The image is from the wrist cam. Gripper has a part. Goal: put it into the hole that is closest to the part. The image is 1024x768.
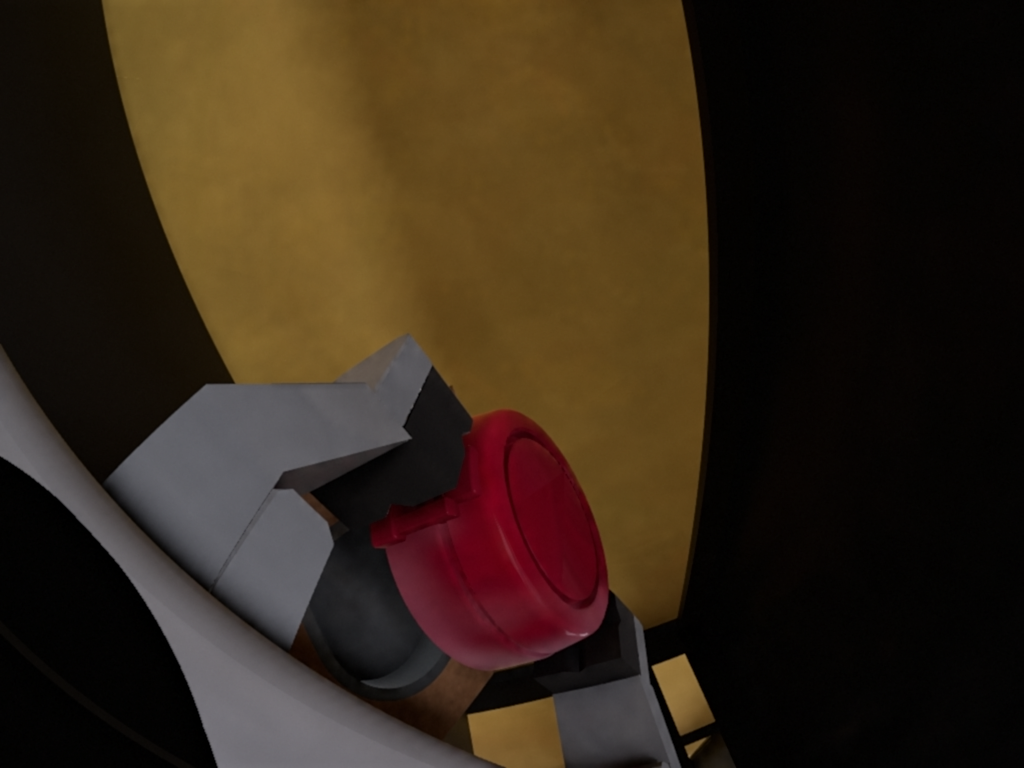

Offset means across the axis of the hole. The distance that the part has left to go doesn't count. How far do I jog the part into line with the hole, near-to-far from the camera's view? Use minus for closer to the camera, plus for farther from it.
+14.3 mm
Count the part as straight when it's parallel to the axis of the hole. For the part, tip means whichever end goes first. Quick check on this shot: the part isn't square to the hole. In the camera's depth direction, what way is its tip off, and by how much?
Toward the camera, 6°
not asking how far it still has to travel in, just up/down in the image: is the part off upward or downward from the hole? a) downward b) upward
b
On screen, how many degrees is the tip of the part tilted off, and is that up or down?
14°, down
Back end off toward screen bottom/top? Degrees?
Toward screen top, 14°
